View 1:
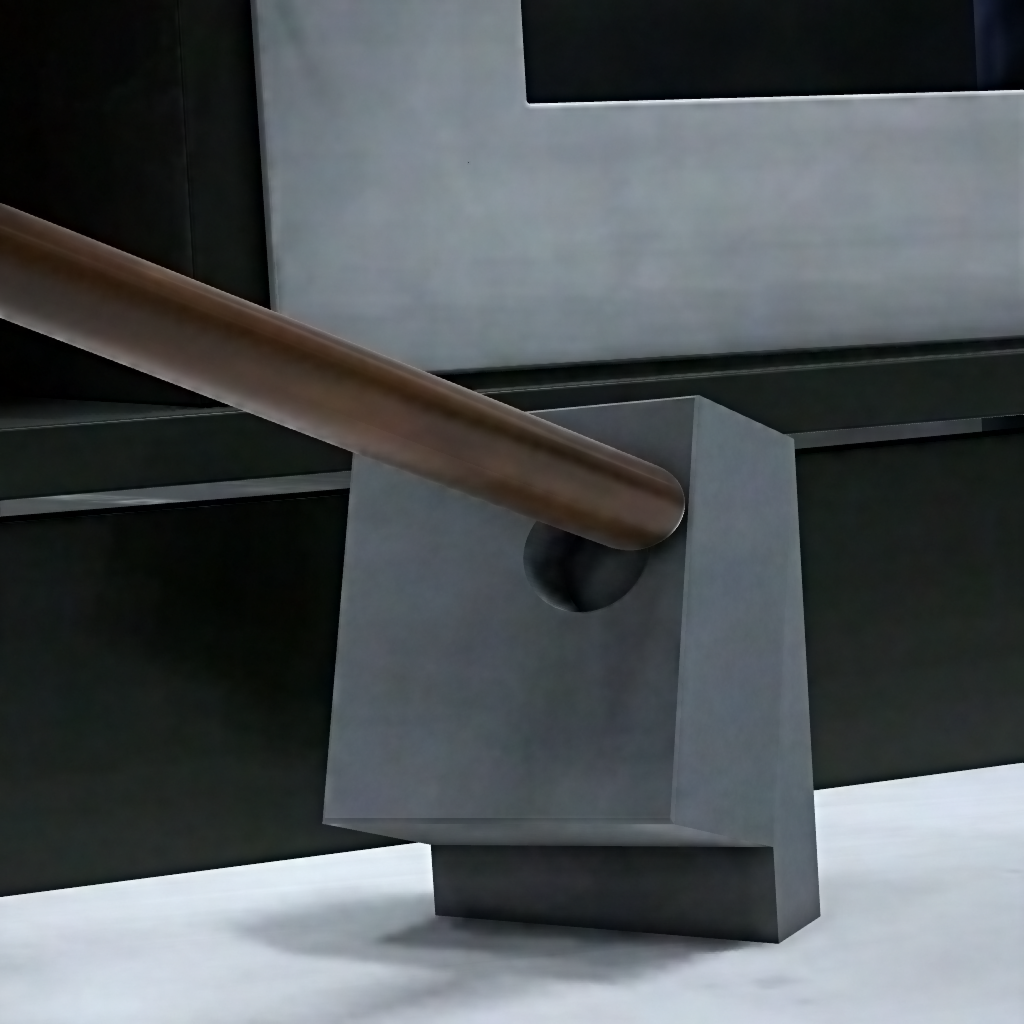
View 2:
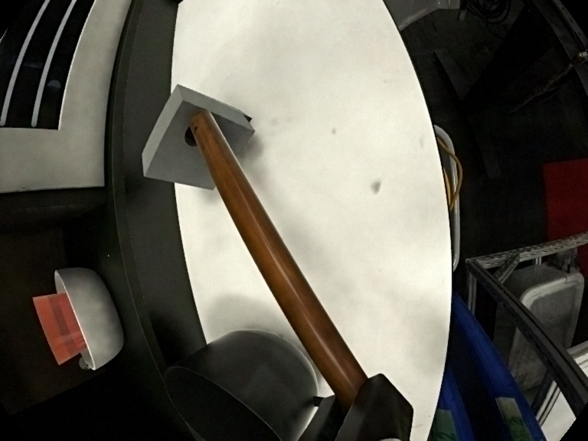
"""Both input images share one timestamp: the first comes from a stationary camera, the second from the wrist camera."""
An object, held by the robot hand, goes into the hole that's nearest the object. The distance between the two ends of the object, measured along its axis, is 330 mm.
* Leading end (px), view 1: (642, 509)
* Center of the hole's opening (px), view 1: (584, 552)
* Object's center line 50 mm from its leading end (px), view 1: (439, 432)
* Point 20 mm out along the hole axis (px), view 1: (505, 524)
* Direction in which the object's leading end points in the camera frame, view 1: [0.55, 0.20, 0.81]
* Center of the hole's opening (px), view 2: (198, 133)
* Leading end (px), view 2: (199, 119)
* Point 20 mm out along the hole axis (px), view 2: (205, 150)
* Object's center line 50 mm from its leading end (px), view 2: (223, 166)
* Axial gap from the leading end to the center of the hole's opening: 1 mm
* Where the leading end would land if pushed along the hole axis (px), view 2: (199, 118)
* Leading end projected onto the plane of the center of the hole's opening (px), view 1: (647, 511)

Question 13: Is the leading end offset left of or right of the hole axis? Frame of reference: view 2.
Right

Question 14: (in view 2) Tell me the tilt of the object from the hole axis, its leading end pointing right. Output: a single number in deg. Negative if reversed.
-1

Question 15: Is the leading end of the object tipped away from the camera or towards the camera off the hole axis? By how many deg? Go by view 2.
0°

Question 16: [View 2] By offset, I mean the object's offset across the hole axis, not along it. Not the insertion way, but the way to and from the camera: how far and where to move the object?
11 mm farther from the camera
